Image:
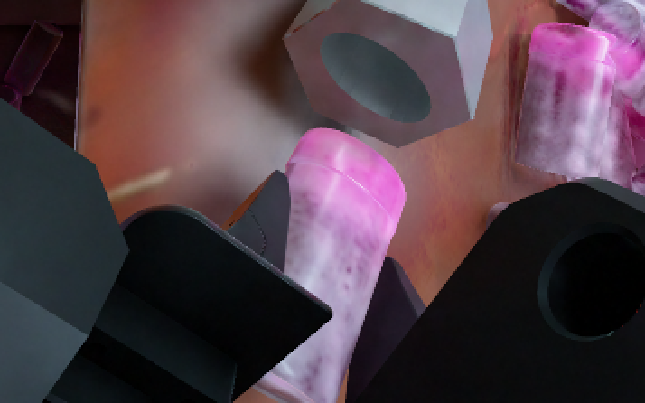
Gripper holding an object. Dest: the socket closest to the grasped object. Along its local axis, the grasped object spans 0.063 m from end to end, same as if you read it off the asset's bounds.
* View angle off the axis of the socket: 47°
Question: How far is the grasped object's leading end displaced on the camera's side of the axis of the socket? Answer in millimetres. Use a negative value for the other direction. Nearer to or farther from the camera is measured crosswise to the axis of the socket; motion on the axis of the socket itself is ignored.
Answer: -14
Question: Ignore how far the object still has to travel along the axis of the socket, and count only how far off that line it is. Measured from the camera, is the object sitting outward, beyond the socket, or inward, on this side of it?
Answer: Outward
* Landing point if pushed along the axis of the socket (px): (377, 113)
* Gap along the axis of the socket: 19 mm
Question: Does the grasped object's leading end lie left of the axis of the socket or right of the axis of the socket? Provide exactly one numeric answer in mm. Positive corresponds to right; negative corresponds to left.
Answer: +5
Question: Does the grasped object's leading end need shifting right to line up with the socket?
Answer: No
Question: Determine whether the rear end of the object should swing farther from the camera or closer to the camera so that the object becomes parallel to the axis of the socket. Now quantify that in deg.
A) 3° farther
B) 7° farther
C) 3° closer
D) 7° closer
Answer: C
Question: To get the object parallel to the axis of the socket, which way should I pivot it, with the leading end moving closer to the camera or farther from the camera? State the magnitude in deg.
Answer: Farther, 3°
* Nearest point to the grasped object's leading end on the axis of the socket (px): (355, 125)
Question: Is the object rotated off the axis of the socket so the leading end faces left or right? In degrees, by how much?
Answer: 0°
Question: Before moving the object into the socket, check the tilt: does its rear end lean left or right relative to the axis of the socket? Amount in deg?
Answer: 0°
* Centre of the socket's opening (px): (375, 79)
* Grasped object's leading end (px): (358, 159)
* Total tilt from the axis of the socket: 3°
